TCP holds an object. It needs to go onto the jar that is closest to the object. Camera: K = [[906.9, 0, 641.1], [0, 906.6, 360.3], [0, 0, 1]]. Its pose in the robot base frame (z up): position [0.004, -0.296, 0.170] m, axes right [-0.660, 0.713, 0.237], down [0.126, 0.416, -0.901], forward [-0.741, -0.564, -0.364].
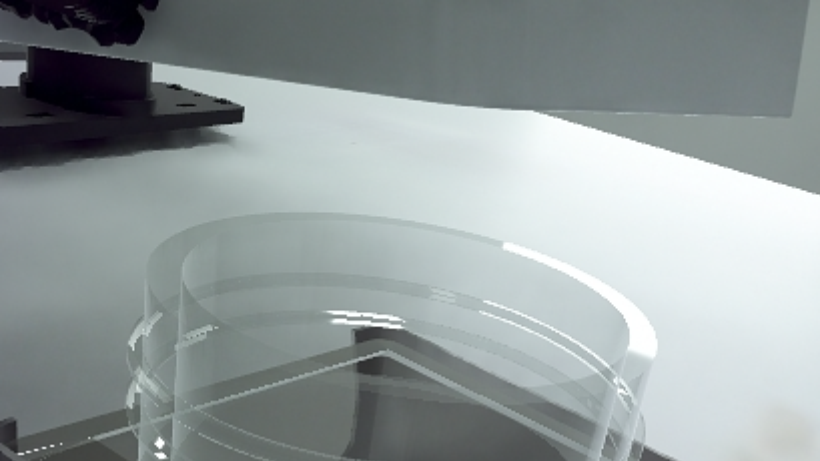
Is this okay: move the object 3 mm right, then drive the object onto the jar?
No. Tilt the object's top 6.7° right and 5.8° to the near side, pivoting on its lower end. Then make that move, and push it straight on.
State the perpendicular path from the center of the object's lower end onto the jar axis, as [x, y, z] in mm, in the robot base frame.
[-1.7, 2.8, 0.0]
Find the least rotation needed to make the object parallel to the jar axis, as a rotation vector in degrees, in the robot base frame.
[-9, -2, 0]
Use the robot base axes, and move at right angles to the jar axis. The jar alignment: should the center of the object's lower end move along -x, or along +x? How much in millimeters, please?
-x, 2 mm
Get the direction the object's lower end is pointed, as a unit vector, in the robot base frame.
[-0.03, 0.15, -0.99]
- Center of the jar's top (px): (421, 290)
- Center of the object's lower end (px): (423, 80)
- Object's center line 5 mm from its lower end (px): (424, 27)
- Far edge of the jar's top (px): (429, 223)
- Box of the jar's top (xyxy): [144, 212, 656, 405]
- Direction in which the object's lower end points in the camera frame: [-0.11, 0.95, 0.30]
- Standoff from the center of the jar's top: 21 mm
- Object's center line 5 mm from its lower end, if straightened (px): (430, 28)
